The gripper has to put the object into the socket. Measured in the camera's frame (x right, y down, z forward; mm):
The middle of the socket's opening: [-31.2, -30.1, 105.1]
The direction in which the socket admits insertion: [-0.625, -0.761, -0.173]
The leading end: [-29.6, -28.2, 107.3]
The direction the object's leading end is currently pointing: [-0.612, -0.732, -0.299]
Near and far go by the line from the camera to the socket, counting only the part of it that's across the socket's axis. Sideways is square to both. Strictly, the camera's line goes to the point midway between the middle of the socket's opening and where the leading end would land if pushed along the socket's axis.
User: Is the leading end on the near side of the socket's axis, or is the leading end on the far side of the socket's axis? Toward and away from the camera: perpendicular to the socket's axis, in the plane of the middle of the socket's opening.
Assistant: Far side

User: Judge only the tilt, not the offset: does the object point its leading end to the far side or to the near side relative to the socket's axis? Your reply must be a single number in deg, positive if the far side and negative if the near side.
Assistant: -7

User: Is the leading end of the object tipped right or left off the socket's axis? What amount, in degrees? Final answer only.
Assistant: Left, 1 degree
